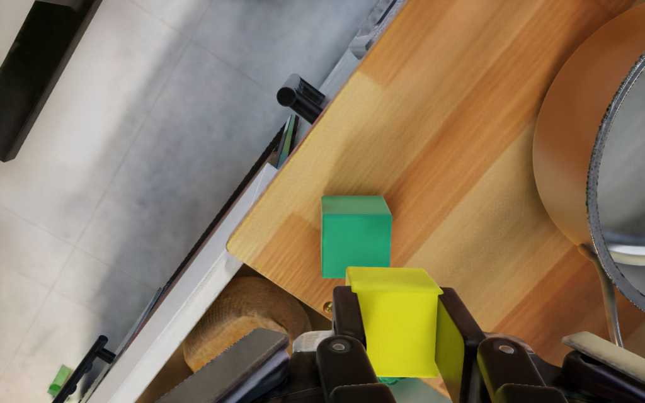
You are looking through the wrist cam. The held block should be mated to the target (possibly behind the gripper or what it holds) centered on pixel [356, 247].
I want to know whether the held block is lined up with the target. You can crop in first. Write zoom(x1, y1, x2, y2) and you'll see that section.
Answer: zoom(240, 160, 470, 390)
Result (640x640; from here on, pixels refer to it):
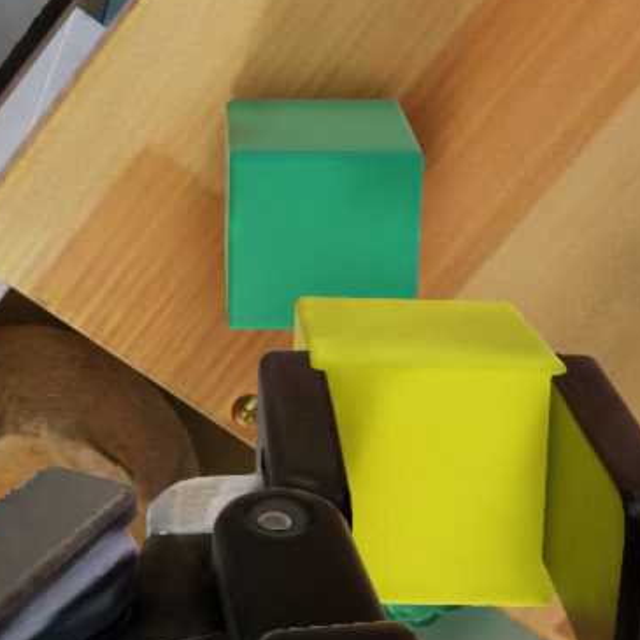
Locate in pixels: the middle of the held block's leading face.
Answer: (399, 403)
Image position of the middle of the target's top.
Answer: (325, 244)
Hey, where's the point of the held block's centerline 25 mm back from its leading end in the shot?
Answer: (429, 472)
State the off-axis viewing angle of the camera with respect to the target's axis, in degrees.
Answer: 23 deg
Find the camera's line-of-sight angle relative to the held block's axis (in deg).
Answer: 20 deg
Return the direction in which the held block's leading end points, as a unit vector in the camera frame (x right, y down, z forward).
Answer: [-0.02, -0.12, 0.99]
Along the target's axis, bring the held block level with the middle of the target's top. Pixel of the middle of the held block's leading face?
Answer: (373, 312)
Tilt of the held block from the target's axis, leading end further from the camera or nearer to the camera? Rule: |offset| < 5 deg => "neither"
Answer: further
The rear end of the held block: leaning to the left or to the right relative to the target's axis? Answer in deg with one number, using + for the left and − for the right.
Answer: -2
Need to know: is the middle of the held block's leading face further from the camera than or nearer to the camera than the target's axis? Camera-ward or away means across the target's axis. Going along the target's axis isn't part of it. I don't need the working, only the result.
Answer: further
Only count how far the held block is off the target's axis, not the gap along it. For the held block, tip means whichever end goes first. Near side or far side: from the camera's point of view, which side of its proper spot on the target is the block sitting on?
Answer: Far side
